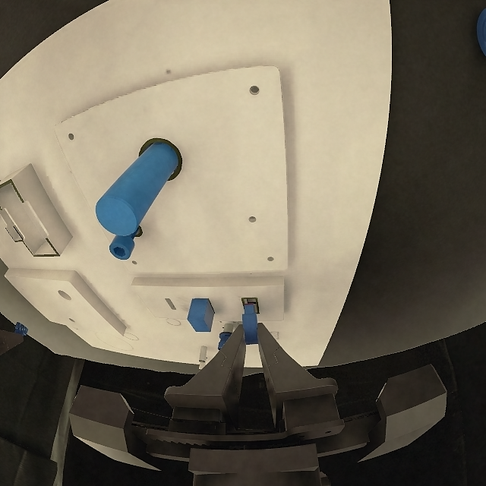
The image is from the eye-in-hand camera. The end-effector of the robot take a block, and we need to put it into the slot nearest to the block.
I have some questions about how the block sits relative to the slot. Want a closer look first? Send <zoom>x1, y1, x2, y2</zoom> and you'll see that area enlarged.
<zoom>190, 290, 290, 390</zoom>
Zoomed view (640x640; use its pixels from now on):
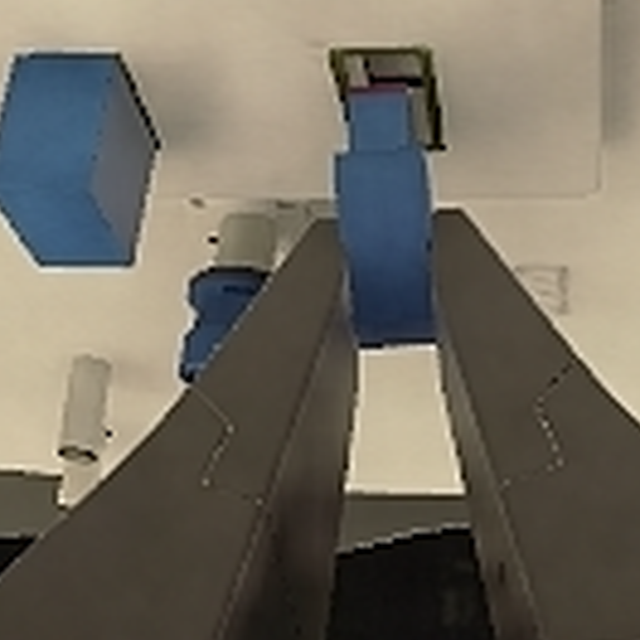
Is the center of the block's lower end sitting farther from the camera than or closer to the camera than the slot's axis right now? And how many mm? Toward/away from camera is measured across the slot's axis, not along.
closer, 0.1 mm
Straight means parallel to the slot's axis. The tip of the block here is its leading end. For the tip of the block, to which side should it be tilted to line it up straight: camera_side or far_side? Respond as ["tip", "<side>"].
["tip", "far_side"]
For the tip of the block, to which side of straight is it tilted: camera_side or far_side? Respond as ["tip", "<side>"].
["tip", "camera_side"]
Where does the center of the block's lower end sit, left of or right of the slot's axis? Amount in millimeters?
left, 0.4 mm
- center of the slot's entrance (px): [389, 103]
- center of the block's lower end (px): [385, 119]
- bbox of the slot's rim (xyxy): [342, 55, 433, 147]
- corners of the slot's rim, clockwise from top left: [342, 56], [418, 55], [433, 146], [363, 147]
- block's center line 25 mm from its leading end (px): [394, 322]
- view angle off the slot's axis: 58.8 degrees
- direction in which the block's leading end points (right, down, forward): [-0.03, -0.75, 0.67]
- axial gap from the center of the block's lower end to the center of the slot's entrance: 2.3 mm
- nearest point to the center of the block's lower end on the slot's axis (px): [388, 120]
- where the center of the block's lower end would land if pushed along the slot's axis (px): [386, 102]
